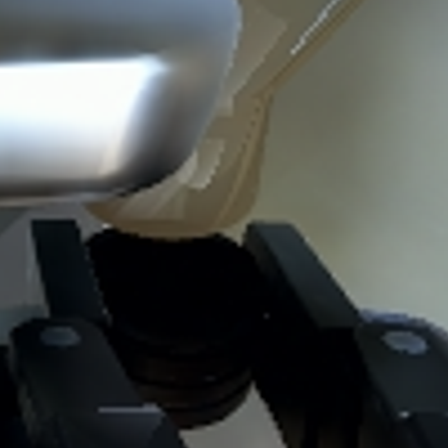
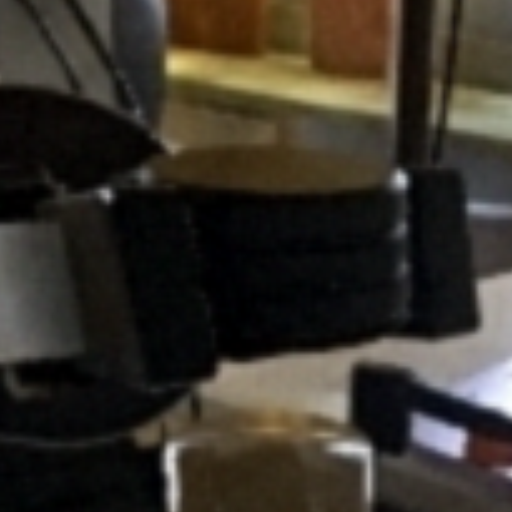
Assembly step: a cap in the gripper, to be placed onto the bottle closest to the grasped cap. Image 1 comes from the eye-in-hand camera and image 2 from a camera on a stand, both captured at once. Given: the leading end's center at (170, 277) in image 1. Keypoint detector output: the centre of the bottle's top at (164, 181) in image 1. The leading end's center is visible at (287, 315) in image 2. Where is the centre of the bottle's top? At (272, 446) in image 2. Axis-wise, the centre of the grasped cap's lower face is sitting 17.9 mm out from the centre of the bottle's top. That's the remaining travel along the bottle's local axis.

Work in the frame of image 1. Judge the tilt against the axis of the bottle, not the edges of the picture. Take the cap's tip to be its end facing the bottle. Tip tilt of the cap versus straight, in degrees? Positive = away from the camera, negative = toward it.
+2.1°
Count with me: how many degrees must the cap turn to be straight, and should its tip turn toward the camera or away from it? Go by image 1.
2.1 degrees, toward the camera.
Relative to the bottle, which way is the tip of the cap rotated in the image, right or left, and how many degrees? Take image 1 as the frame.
Right, 3.3 degrees
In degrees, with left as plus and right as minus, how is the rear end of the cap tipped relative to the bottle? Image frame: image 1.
+3.3°
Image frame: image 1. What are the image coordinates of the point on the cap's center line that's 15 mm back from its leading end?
(158, 350)
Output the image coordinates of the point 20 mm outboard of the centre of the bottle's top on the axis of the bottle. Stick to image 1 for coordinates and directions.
(155, 288)
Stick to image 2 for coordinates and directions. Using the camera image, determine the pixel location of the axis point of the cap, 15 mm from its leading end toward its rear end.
(278, 194)
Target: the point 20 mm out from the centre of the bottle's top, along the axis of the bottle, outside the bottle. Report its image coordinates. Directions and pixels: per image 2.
(271, 299)
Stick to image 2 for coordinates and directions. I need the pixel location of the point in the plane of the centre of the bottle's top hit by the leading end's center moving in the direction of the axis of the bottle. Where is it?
(287, 443)
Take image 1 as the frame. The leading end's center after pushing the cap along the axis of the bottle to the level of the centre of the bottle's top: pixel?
(179, 181)
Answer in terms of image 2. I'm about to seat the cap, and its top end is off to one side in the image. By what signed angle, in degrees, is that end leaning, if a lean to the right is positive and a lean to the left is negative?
-3.9°
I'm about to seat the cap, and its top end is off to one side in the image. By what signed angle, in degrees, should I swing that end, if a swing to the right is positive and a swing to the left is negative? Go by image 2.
3.9°
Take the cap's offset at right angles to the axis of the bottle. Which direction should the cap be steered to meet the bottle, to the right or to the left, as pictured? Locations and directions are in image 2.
It should be steered to the left.
